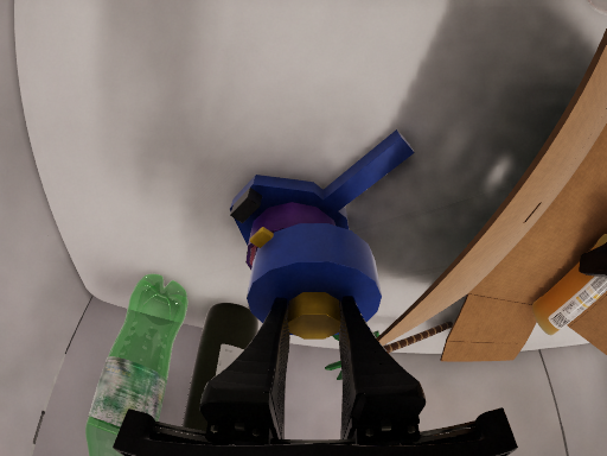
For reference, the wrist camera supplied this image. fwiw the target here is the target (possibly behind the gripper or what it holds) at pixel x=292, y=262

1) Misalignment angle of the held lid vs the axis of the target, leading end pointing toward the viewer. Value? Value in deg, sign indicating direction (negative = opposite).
-1

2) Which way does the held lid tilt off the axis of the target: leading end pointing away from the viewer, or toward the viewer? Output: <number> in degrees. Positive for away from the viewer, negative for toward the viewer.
1

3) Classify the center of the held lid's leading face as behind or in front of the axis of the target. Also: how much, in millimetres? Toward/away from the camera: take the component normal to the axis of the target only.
13.0 mm in front

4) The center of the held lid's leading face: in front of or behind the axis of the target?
In front
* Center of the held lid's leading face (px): (314, 269)
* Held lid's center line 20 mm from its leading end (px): (314, 296)
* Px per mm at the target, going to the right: 1.5
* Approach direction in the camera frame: [0.03, -0.67, 0.74]
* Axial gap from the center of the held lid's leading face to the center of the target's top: 15.3 mm
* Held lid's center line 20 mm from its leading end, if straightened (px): (313, 297)
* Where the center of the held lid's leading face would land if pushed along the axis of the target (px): (314, 250)
